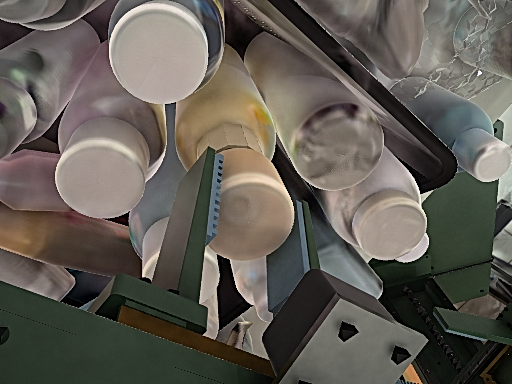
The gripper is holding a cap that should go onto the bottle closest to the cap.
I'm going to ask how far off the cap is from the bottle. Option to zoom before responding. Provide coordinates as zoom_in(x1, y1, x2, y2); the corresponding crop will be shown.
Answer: zoom_in(170, 100, 300, 230)
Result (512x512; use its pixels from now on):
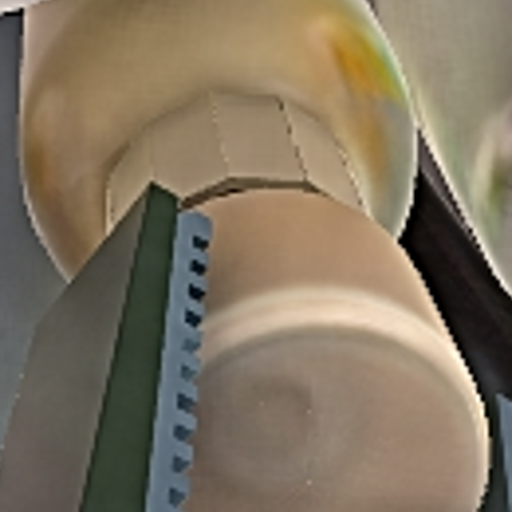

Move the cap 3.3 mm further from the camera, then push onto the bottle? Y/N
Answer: No. That move goes the wrong way. Swing the cap's rear end 3° to the left, pivoting on its leading end. Move the cap 3.3 mm nearer to the camera. Then push it straight on.
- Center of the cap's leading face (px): (264, 347)
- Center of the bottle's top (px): (255, 310)
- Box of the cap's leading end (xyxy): [95, 187, 429, 493]
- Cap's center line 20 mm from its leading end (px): (291, 427)
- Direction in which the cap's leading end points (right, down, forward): [-0.18, -0.43, 0.88]
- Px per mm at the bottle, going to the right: 8.5
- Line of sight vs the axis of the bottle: 27°
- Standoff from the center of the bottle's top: 3.2 mm
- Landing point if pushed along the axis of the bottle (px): (261, 334)
